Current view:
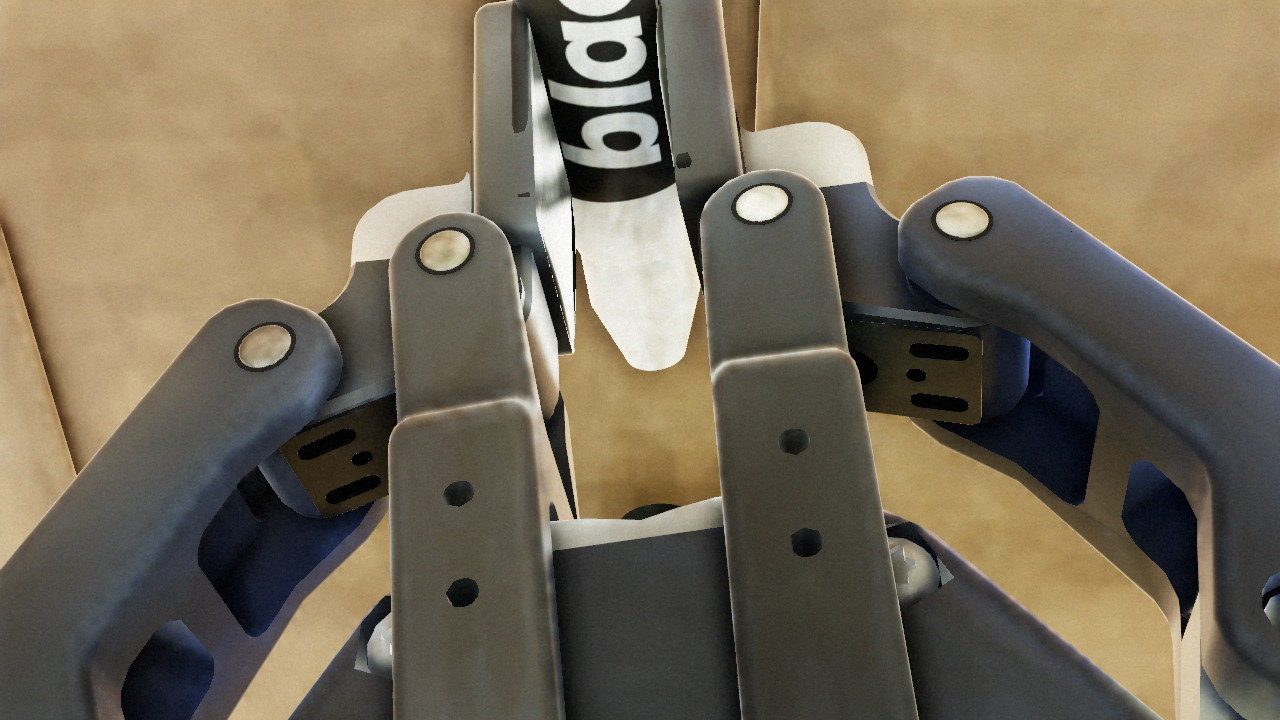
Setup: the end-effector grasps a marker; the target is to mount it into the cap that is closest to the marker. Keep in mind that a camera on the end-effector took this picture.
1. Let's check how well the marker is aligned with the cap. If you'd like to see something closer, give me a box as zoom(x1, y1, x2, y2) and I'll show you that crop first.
zoom(250, 0, 930, 680)
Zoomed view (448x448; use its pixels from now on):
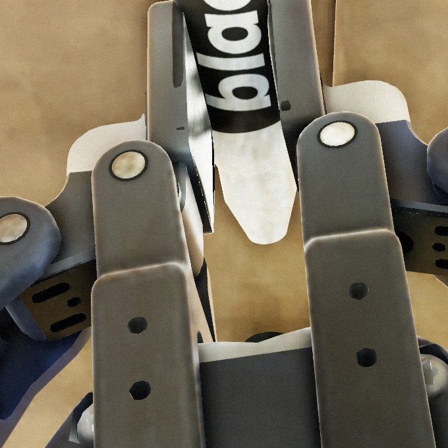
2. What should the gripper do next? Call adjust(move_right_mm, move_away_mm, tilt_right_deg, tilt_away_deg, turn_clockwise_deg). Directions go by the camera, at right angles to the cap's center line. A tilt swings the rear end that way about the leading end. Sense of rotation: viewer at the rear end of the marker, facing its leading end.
adjust(2.5, 2.6, 10, 2, 0)
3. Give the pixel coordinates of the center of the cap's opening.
(272, 353)
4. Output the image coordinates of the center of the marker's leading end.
(267, 231)
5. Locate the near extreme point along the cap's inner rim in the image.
(271, 376)
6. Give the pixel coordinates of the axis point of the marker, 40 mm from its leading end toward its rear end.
(235, 52)
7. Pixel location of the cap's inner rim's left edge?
(240, 352)
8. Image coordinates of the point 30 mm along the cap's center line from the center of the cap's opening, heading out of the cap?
(278, 245)
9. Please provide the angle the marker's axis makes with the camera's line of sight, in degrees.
54°
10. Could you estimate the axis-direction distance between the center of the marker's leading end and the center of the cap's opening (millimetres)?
35.1 mm
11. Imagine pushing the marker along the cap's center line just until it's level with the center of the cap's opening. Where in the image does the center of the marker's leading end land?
(260, 361)
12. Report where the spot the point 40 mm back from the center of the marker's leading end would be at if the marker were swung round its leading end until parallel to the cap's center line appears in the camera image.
(276, 47)
